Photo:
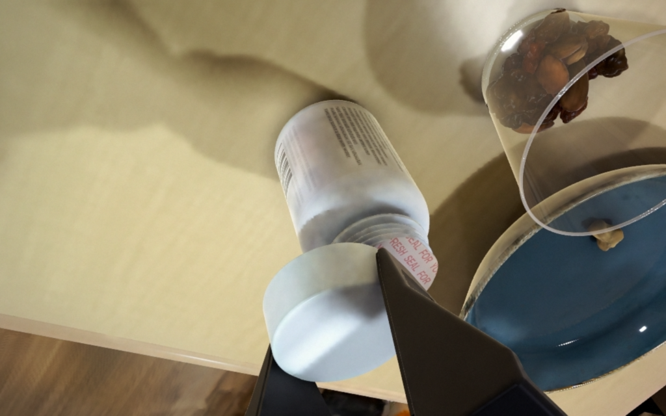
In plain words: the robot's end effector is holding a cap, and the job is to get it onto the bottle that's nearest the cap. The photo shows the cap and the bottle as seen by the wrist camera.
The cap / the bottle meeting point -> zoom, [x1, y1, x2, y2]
[160, 50, 520, 410]
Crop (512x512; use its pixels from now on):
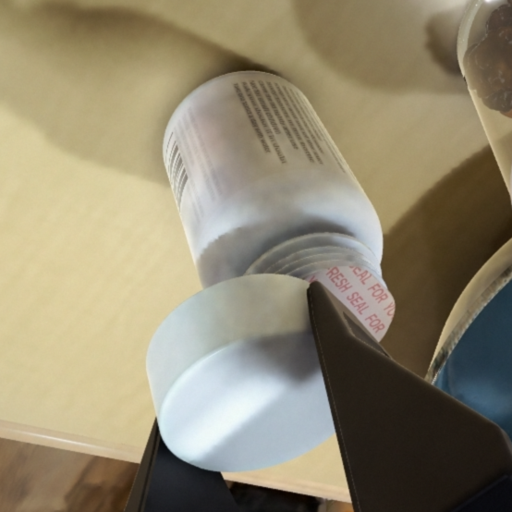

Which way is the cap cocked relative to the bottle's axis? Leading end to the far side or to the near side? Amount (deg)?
0 degrees

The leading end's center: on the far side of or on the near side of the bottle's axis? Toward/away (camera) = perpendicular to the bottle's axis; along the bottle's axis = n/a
near side

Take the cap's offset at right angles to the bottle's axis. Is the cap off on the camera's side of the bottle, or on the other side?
the camera's side

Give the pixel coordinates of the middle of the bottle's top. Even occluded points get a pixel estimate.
(325, 327)

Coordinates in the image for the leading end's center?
(244, 348)

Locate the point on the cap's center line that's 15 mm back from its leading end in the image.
(262, 400)

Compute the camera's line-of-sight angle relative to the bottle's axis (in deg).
50 degrees

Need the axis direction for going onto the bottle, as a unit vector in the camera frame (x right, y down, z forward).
[-0.24, -0.61, 0.76]

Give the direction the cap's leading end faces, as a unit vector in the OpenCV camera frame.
[-0.25, -0.61, 0.76]

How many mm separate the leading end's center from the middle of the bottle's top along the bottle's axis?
8.1 mm

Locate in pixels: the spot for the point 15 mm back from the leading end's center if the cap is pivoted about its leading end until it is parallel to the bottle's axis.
(261, 400)

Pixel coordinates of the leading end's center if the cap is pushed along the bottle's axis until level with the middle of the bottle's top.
(236, 322)

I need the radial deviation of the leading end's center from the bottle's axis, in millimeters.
23.1 mm
